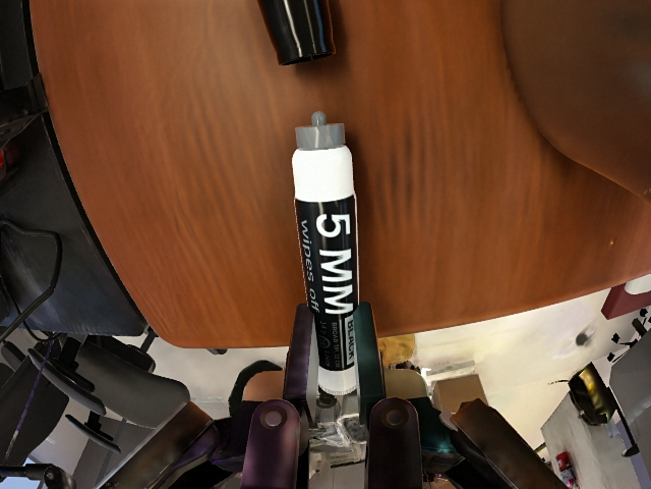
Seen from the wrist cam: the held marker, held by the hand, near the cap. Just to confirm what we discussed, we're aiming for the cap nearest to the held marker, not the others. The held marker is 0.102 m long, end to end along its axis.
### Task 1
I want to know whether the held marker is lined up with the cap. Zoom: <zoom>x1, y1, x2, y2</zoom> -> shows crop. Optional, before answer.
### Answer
<zoom>190, 0, 470, 280</zoom>
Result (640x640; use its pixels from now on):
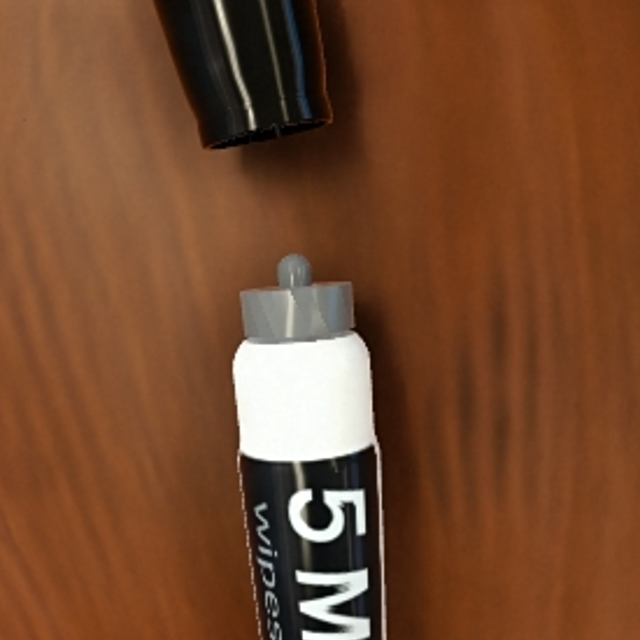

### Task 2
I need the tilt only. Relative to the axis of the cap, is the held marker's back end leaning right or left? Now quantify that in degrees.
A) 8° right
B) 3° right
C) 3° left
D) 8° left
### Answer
D

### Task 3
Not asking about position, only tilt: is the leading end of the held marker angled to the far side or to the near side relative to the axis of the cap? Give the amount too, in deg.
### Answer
5° to the far side

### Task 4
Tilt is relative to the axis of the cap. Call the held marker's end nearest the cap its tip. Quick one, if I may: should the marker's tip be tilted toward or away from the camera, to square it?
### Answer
Toward

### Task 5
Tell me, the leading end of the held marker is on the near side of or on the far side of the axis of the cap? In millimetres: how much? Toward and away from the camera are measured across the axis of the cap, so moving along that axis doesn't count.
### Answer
Unclear from this view: somewhere between 8 mm to the near side and 6 mm to the far side. A closer look or another angle would help.

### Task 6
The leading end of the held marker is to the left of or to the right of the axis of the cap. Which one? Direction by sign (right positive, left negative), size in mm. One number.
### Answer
0

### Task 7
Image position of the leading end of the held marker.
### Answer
[293, 254]

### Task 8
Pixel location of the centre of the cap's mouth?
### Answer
[267, 134]

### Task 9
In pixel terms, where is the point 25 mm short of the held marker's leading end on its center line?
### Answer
[309, 456]

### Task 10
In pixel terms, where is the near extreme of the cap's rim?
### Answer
[266, 129]

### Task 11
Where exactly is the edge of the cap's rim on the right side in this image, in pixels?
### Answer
[327, 122]

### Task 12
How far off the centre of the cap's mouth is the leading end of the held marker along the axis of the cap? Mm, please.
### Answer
15 mm

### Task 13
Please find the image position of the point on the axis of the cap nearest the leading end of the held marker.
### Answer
[295, 252]

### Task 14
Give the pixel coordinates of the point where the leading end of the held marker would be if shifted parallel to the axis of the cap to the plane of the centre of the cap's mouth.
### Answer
[264, 134]

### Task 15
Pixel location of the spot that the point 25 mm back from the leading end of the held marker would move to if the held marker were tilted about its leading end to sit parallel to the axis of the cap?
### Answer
[336, 446]

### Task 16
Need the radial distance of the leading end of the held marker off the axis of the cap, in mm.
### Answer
2
